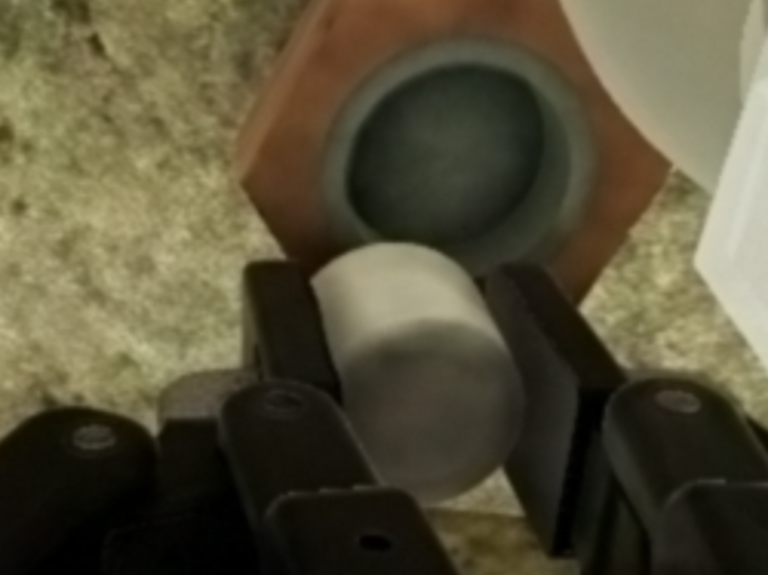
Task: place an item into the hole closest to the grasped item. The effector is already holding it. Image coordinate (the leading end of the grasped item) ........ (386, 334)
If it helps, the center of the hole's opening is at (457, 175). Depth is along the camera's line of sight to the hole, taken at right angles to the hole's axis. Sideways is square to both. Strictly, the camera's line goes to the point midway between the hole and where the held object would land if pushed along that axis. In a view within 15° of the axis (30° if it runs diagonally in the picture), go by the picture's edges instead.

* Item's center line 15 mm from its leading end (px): (404, 386)
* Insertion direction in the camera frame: [0.04, -0.40, 0.91]
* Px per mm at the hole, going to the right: 7.8
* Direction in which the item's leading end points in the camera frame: [0.01, -0.46, 0.89]
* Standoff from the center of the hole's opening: 0.0090 m
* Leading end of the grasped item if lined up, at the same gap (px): (470, 194)
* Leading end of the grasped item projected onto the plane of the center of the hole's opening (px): (377, 310)

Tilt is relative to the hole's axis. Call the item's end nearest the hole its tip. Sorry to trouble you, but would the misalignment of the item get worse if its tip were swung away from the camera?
No

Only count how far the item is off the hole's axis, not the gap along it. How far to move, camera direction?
12.4 mm toward the camera.

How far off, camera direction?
12.4 mm too far from the camera.
